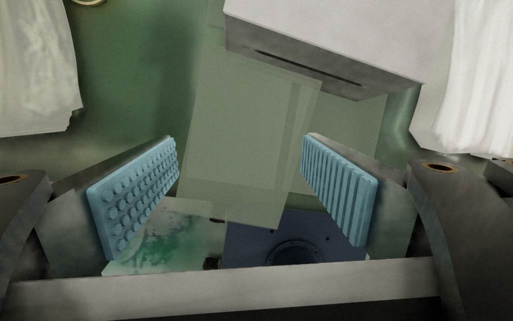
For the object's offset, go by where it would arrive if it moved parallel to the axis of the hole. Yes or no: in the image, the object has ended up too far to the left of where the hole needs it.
Yes
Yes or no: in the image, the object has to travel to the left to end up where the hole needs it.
No
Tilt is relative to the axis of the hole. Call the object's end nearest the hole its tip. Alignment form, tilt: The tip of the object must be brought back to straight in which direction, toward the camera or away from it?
The tip must be brought back 5° away from the camera.
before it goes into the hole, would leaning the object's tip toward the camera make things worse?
yes
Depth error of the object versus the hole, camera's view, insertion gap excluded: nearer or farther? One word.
nearer
